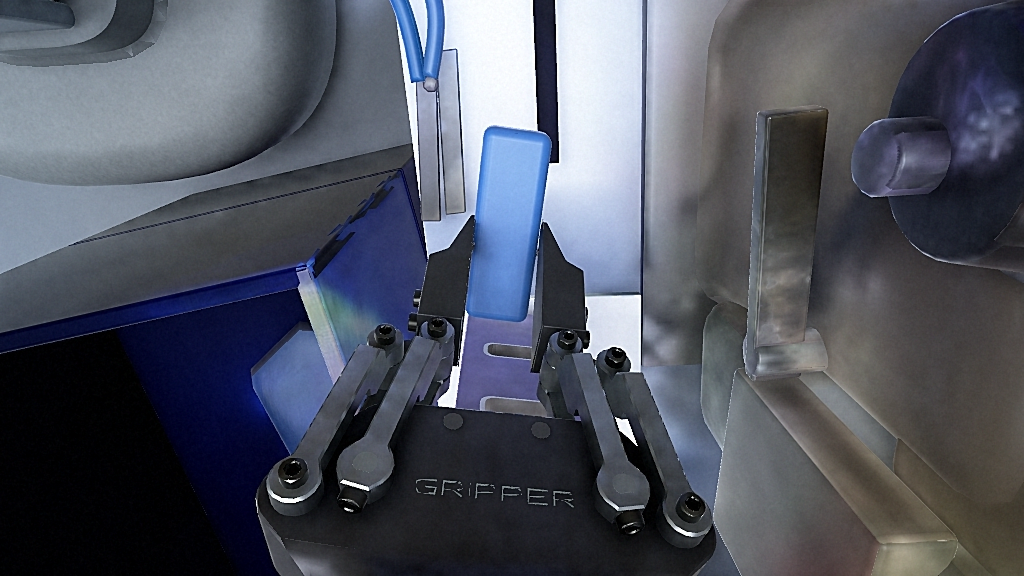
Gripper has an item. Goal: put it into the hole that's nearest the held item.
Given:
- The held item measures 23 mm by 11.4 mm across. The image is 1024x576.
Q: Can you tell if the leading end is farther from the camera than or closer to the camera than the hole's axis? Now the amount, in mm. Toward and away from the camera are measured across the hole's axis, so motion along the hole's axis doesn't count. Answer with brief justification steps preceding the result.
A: Leading end at (495, 317), hole at (516, 408)
Gap along the axis ≈ 31.6 mm
Pushed straight in, it lands at (486, 392)
Its miss has a component of 11.7 px farther from the camera
Scale that way ≈ 1.36 px/mm
Offset = 11.7 / 1.36 = 8.6 mm
Answer: farther, 8.6 mm

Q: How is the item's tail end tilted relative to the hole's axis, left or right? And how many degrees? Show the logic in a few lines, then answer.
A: Leading end at (495, 317)
50 mm back along its center line: (512, 182)
If it were straight, that would be at (512, 182)
The difference has a component of 0.8 px right
At about 2.93 px/mm, that's 0.8 / 2.93 = 0.3 mm
Its tail end leans asin(0.3 / 50) = 0° that way
Answer: 0°

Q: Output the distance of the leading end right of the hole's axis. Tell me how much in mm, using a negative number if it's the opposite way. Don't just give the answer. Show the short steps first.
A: Leading end at (495, 317), hole at (516, 408)
Gap along the axis ≈ 31.6 mm
Pushed straight in, it lands at (486, 392)
Its miss has a component of 31.4 px left
Scale that way ≈ 2.64 px/mm
Offset = 31.4 / 2.64 = 11.9 mm
Answer: -11.9

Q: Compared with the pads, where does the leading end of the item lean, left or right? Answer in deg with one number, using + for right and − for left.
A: 0
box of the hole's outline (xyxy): [484, 397, 547, 418]
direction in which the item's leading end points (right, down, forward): [-0.13, 0.94, 0.33]
